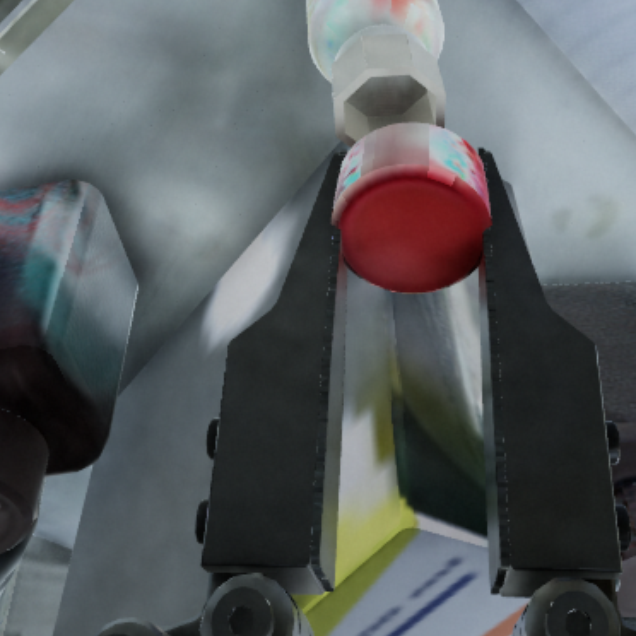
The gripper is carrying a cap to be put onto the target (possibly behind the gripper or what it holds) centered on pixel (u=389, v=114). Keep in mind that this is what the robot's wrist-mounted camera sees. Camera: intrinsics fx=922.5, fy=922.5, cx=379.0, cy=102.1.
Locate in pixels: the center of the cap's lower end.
[412, 184]
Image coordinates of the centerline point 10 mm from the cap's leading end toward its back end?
[411, 224]
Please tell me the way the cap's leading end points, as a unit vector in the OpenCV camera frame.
[0.05, -0.49, 0.87]
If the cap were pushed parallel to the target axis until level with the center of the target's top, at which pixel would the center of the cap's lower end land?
[409, 166]
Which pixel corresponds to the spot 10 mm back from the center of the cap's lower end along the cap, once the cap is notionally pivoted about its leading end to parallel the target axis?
[421, 228]
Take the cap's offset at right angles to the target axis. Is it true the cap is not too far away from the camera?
No
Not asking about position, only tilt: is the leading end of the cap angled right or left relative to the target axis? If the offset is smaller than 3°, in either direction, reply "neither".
right
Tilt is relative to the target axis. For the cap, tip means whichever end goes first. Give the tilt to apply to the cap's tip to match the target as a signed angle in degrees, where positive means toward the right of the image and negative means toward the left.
-7°
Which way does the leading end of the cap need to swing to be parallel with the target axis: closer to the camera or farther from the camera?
closer
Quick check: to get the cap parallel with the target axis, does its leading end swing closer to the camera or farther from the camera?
closer
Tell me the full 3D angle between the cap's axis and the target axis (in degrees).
9
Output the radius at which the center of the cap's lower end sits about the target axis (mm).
10.5
